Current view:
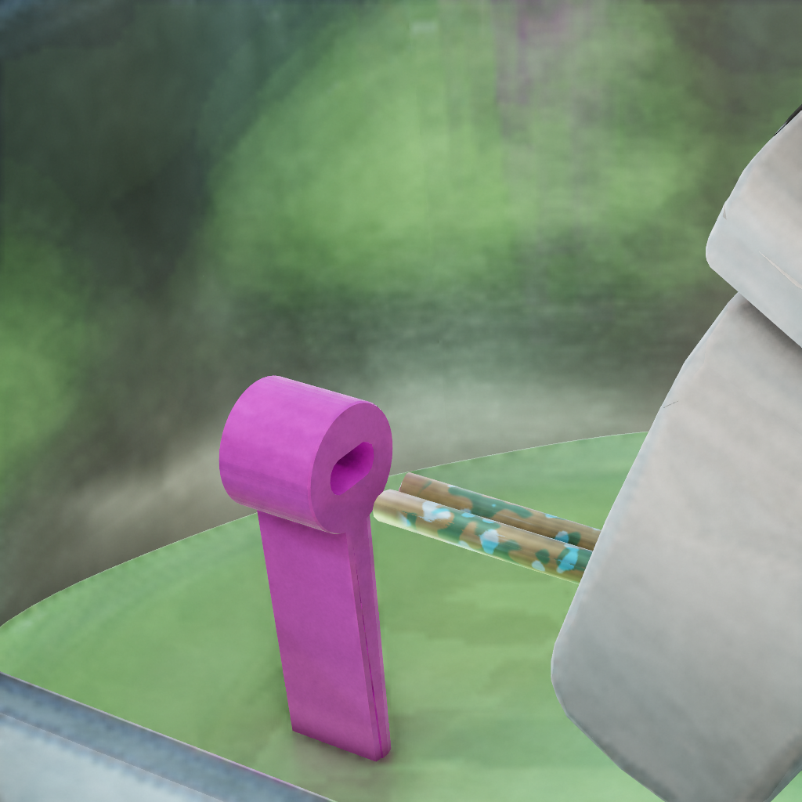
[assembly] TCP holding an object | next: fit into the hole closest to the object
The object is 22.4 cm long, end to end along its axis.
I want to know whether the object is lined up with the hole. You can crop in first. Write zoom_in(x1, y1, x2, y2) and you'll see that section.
zoom_in(210, 230, 670, 690)
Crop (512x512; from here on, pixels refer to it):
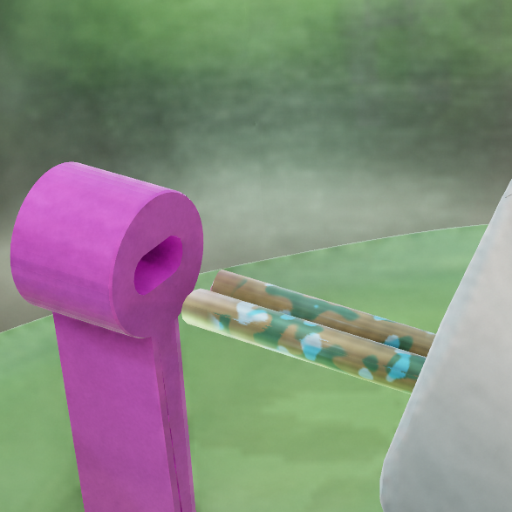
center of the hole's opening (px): (158, 265)
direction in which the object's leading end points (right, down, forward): [-0.80, -0.23, 0.56]
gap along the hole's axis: 15 mm
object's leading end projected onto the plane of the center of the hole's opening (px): (137, 275)

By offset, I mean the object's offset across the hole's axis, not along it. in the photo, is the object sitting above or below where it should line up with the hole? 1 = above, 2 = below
2

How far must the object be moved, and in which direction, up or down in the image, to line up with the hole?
3 mm up

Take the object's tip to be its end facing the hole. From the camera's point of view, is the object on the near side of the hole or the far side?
The near side.
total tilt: 0 degrees
